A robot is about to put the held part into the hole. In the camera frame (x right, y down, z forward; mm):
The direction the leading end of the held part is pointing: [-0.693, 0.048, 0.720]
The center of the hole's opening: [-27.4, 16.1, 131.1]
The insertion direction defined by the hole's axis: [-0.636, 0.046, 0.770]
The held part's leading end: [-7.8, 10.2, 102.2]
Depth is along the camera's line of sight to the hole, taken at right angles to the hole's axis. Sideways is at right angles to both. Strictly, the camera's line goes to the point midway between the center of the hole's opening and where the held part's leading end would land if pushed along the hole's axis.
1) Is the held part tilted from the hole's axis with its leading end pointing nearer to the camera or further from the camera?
nearer

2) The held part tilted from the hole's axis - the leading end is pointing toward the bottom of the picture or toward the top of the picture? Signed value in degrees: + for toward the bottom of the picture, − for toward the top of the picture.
1

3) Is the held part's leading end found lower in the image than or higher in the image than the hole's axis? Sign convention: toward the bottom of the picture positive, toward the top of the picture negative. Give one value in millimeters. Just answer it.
-3.8

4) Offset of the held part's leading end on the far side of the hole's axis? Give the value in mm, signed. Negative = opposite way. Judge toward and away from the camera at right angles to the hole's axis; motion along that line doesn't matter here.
-3.9
